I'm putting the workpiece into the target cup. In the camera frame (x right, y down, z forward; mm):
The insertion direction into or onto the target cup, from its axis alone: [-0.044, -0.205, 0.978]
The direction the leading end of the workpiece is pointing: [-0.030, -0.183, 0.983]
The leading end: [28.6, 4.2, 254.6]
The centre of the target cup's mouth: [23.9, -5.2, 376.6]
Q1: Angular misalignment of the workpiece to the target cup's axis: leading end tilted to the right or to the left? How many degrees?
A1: 0.8 degrees right
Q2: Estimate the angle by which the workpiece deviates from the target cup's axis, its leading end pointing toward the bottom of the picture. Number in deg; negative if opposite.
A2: 1.3
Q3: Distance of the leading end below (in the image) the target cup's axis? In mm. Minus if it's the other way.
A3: -15.9
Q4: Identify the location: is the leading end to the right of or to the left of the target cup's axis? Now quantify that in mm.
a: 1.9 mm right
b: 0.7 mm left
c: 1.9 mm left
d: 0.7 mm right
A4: b
